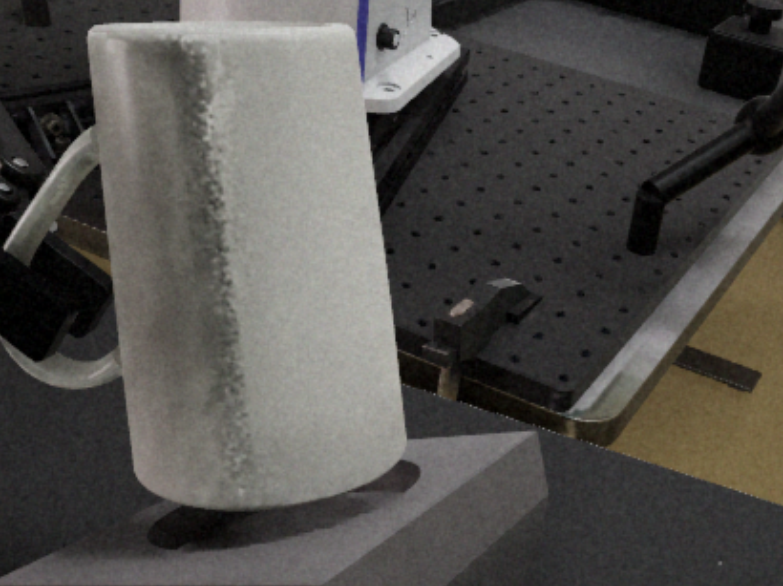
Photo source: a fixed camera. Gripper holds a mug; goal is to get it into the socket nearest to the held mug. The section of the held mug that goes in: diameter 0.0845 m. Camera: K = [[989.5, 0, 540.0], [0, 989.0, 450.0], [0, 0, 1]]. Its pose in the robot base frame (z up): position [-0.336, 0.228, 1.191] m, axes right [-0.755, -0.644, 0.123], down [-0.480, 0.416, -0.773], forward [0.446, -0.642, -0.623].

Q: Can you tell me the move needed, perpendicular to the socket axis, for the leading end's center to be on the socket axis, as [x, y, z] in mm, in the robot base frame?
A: [0.0, -0.3, 0.0]

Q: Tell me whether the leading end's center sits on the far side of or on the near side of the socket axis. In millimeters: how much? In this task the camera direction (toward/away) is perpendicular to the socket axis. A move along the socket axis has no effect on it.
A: Can't tell exactly from this view: probably between 7.0 mm to the near side and 5.0 mm to the far side. I'd look again from closer, or from another side.

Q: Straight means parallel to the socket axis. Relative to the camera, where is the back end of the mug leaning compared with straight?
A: Toward the camera

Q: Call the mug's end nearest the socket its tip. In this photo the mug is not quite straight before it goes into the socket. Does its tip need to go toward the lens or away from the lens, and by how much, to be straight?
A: Toward the lens, 13°

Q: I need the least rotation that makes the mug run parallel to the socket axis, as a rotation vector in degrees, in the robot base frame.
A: [2, 14, 1]

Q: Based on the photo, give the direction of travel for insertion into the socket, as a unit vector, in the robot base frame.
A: [-0.48, 0.13, -0.87]

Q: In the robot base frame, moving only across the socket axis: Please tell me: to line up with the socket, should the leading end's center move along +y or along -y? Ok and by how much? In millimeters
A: 0.3 mm -y
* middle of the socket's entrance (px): (287, 499)
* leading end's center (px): (274, 451)
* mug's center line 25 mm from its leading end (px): (265, 378)
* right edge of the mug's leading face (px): (403, 434)
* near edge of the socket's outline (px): (296, 535)
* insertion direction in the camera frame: [0.17, 0.95, 0.25]
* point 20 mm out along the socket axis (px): (272, 440)
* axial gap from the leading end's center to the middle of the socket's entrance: 16.5 mm
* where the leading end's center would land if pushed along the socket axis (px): (286, 499)
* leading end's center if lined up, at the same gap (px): (275, 450)
